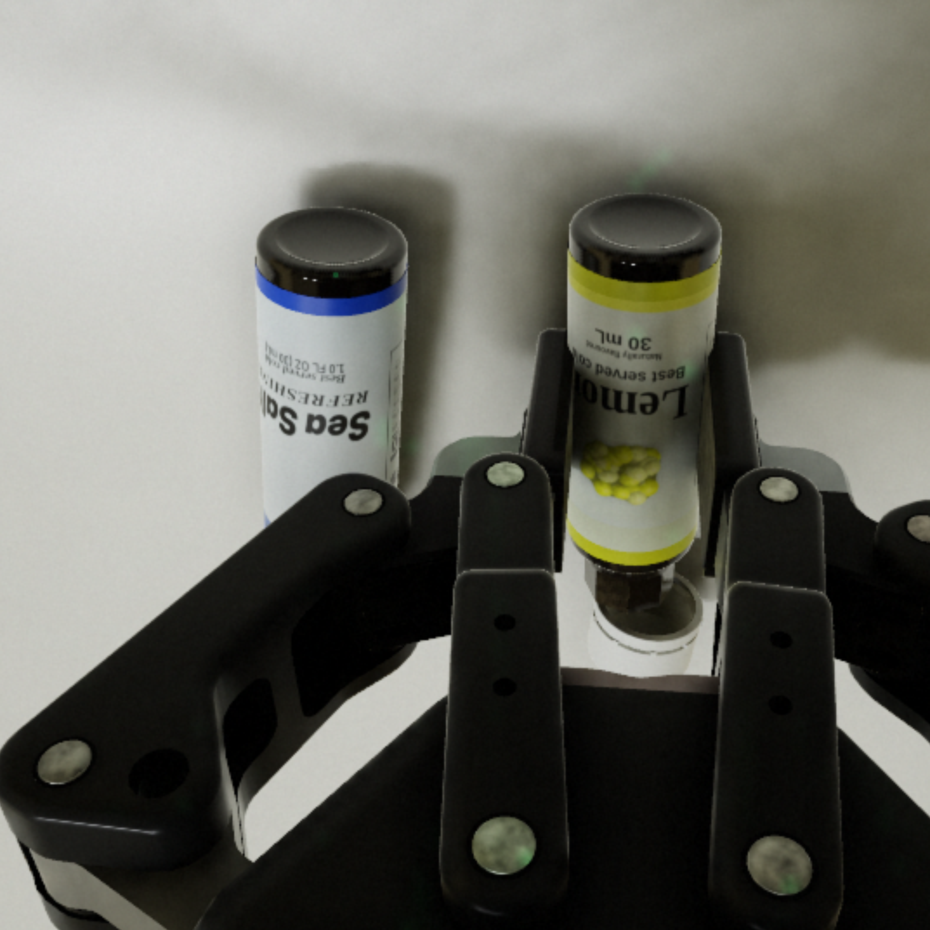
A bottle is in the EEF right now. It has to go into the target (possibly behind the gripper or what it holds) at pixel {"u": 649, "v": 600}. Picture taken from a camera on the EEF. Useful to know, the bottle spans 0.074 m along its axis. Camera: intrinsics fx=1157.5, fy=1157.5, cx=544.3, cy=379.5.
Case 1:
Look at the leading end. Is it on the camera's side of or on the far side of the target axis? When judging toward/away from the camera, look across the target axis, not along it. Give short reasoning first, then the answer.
Leading end at (628, 581), target at (649, 600)
Gap along the axis ≈ 2.4 mm
Pushed straight in, it lands at (626, 590)
Its miss has a component of 4.3 px away from the camera
Scale that way ≈ 3.71 px/mm
Offset = 4.3 / 3.71 = 1.2 mm
Answer: Far side
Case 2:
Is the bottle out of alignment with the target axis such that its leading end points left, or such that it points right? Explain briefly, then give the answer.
Leading end at (628, 581)
50 mm back along its center line: (638, 357)
If it were straight, that would be at (673, 360)
The difference has a component of 34.8 px left
At about 6.13 px/mm, that's 34.8 / 6.13 = 5.7 mm
Its tail end leans asin(5.7 / 50) = 7° that way, so its leading end points right
Answer: Right
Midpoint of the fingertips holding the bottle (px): (637, 375)
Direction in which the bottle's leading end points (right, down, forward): [0.01, 0.83, 0.55]
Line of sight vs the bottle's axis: 47 degrees
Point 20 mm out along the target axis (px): (667, 519)
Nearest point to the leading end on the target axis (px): (651, 591)
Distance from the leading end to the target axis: 4.7 mm
